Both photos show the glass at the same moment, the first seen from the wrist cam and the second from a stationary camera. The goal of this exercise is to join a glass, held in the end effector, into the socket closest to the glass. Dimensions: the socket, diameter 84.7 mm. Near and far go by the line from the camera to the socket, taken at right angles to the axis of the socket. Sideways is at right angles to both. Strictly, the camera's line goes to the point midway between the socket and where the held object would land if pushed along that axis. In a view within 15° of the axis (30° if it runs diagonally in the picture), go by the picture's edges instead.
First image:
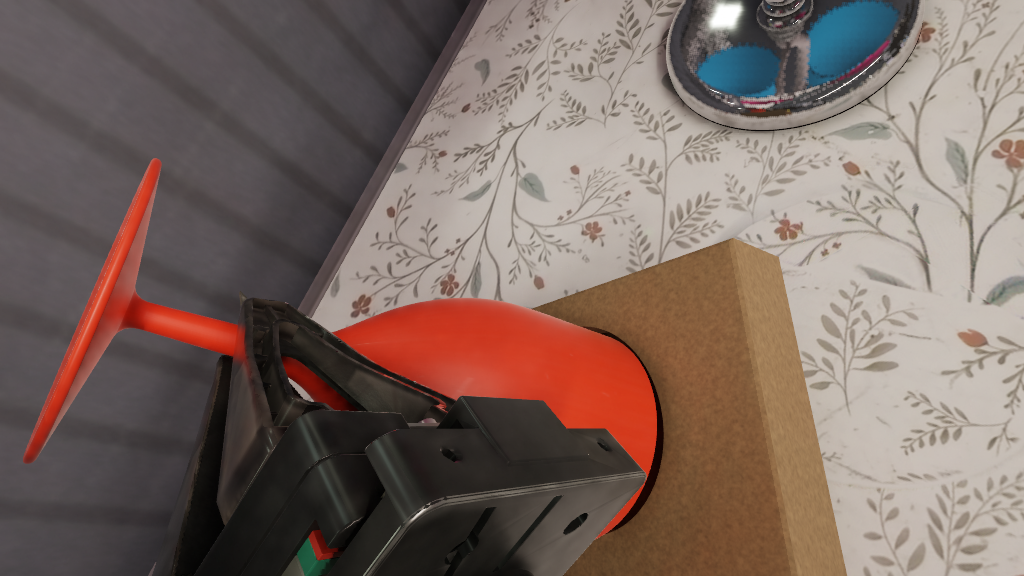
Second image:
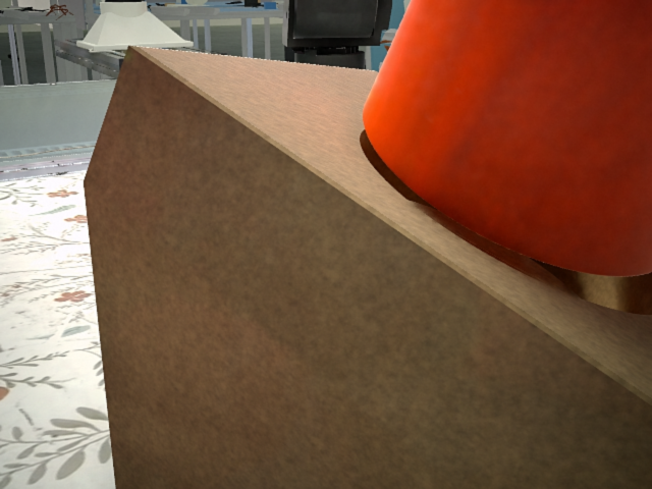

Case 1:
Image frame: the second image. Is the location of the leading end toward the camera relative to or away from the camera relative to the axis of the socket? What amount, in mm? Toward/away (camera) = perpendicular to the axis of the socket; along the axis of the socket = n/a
Away, 4.0 mm
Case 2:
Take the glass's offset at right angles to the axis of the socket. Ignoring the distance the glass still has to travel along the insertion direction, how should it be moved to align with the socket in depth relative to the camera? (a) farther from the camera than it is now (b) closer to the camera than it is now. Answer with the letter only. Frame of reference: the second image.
b
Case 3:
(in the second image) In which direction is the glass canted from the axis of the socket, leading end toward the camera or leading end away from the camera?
Away
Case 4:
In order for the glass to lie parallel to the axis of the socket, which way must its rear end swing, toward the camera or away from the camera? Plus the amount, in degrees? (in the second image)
Away, 10.7°
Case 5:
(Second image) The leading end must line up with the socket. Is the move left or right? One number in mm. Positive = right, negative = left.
4.4
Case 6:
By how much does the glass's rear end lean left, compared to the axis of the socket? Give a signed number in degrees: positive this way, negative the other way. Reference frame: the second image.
1.4
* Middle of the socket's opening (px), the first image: [577, 427]
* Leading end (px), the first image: [573, 433]
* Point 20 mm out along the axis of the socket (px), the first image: [543, 427]
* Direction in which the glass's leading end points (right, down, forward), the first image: [0.76, 0.33, 0.56]
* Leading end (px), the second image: [518, 168]
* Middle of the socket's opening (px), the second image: [515, 208]
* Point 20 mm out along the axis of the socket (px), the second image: [558, 137]
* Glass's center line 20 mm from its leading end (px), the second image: [556, 97]
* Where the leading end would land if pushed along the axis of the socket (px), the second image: [501, 196]
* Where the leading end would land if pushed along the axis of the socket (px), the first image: [587, 433]
